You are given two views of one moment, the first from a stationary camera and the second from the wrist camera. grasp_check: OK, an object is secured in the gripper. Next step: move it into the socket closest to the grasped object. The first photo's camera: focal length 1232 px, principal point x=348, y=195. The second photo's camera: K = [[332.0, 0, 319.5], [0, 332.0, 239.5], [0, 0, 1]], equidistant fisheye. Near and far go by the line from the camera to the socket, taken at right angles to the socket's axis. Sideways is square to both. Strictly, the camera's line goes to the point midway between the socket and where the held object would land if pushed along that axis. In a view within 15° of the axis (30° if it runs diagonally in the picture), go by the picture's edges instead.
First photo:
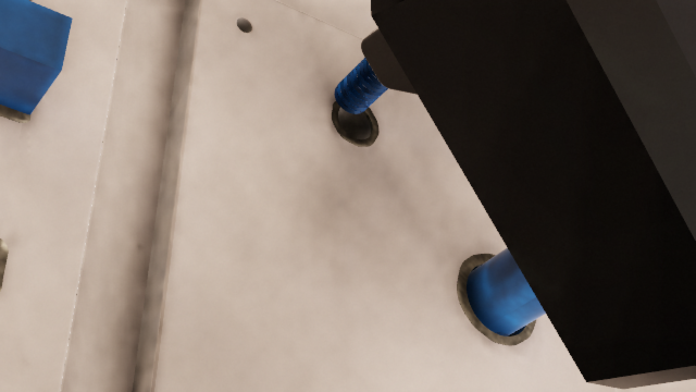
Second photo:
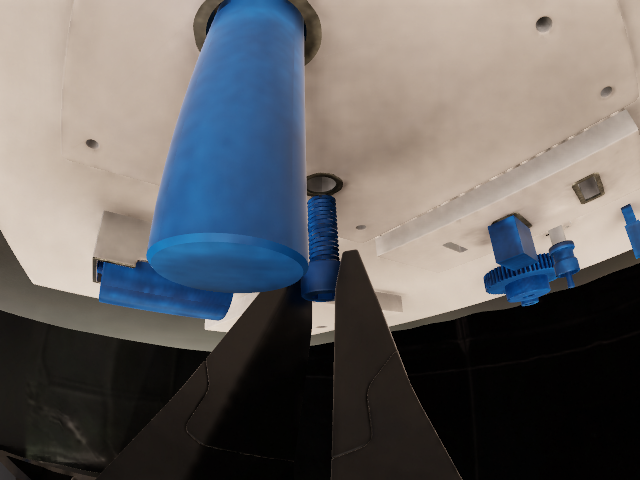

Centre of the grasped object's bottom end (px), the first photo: x=350, y=98
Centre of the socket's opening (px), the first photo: x=355, y=121
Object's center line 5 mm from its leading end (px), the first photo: x=362, y=86
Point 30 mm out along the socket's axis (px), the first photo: x=436, y=47
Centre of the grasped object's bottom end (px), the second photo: x=321, y=201
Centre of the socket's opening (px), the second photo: x=320, y=185
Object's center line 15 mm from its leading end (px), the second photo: x=323, y=249
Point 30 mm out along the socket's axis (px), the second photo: x=325, y=290
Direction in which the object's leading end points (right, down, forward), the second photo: [-0.04, -0.92, 0.39]
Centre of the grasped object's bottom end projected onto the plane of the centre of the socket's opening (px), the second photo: x=321, y=194
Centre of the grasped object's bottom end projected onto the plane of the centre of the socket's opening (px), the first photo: x=344, y=103

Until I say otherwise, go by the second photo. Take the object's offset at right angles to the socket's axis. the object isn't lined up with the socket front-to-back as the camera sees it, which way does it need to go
forward, toward the camera

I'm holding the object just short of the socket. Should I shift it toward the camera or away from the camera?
I should shift it toward the camera.

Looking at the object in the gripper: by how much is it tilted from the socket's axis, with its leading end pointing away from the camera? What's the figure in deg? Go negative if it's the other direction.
-1

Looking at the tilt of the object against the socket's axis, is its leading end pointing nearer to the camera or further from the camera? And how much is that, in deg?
1 deg nearer

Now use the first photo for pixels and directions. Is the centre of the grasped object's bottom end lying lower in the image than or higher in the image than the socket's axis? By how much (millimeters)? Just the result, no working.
4 mm higher
